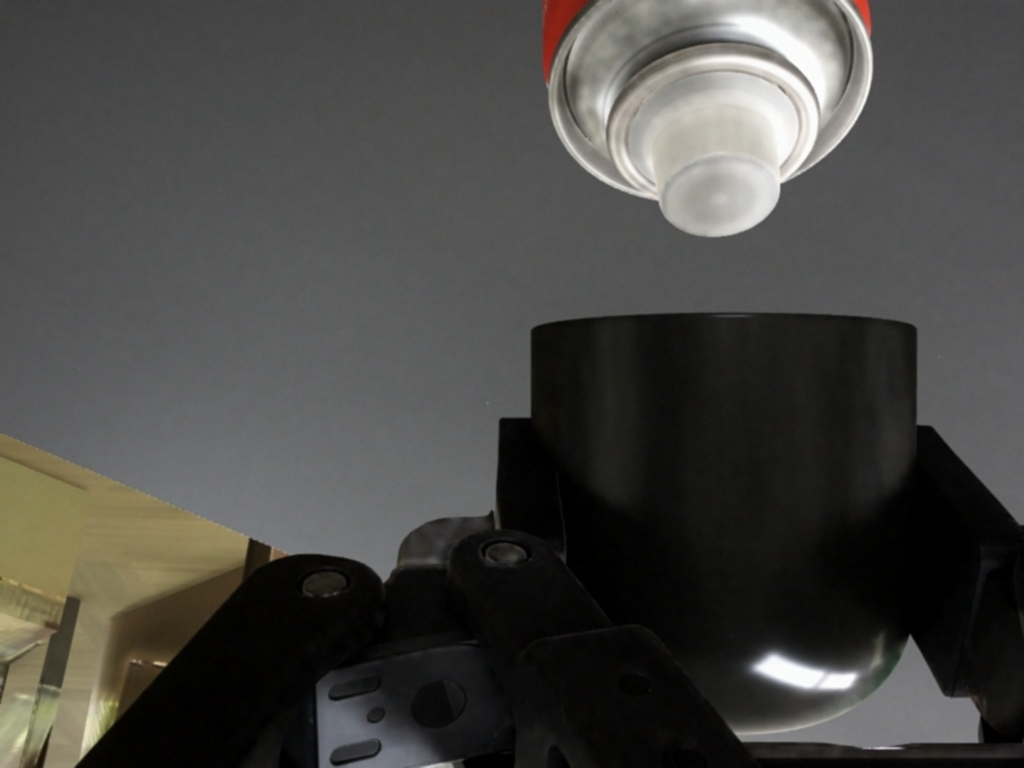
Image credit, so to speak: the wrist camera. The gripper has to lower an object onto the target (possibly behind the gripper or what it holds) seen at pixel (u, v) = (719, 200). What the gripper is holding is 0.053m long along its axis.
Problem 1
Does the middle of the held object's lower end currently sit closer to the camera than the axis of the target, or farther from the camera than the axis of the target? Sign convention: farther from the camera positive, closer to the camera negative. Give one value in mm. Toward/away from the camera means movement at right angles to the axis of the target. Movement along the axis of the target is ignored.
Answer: 2.5

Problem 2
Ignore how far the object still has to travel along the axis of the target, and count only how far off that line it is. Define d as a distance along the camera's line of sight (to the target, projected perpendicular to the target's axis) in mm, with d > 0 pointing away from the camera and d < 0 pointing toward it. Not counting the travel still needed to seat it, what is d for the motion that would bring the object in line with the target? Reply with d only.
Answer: -2.5

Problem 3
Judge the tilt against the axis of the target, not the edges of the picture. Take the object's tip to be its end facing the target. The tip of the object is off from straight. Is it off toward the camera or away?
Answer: toward

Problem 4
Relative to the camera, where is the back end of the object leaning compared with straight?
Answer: Away from the camera

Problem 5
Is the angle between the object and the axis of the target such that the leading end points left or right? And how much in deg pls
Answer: 6° right
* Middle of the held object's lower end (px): (718, 331)
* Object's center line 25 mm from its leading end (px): (717, 512)
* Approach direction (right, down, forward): [0.02, -0.83, 0.56]
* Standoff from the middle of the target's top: 21.7 mm
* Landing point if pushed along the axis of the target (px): (706, 213)
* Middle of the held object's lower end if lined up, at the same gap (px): (732, 318)
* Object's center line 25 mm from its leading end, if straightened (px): (734, 490)
